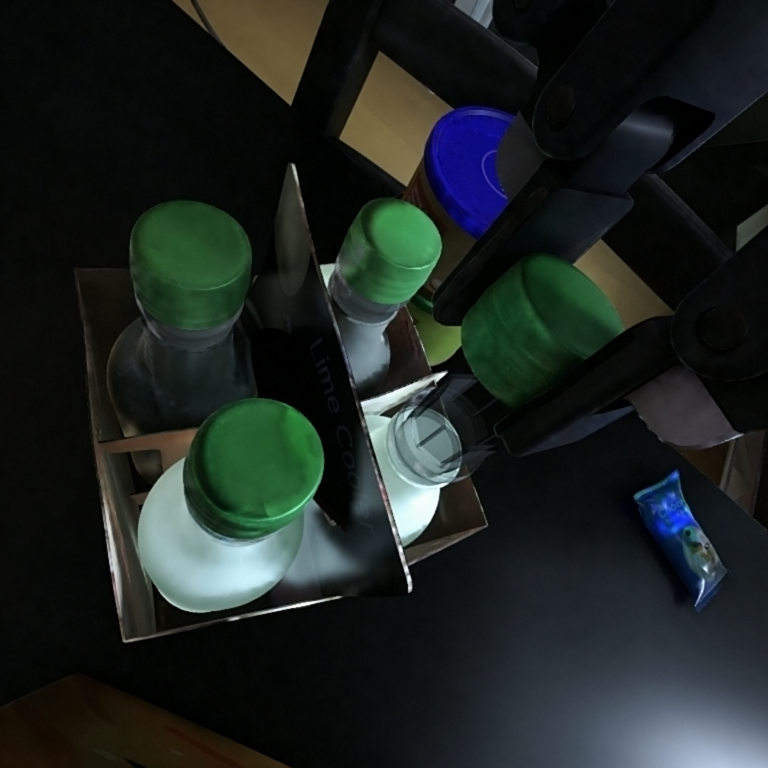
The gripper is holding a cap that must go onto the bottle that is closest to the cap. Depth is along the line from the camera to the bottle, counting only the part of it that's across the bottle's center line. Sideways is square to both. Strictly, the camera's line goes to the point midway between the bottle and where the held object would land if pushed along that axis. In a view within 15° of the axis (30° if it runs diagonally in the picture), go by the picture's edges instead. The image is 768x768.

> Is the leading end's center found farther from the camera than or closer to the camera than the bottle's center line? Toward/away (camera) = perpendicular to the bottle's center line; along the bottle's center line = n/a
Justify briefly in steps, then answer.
Leading end at (510, 359), bottle at (473, 411)
Gap along the axis ≈ 21.7 mm
Pushed straight on, it lands at (457, 401)
Its miss has a component of 7.0 px closer to the camera
Scale that way ≈ 3.3 px/mm
Offset = 7.0 / 3.3 = 2.1 mm
So: Closer
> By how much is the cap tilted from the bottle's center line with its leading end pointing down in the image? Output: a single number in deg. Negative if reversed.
2
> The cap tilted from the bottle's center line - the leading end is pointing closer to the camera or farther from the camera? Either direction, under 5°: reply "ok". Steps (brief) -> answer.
If it were straight, the cap would be seen about 46° from end-on
It's seen about 55° from end-on
Its rear end leans 55 - 46 = 9° farther from the camera, so its leading end points closer to the camera
So: Closer
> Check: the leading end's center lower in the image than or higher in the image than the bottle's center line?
Higher
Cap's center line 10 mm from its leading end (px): (545, 329)
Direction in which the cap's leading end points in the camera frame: [-0.45, 0.51, 0.73]
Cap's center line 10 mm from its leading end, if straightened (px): (542, 334)
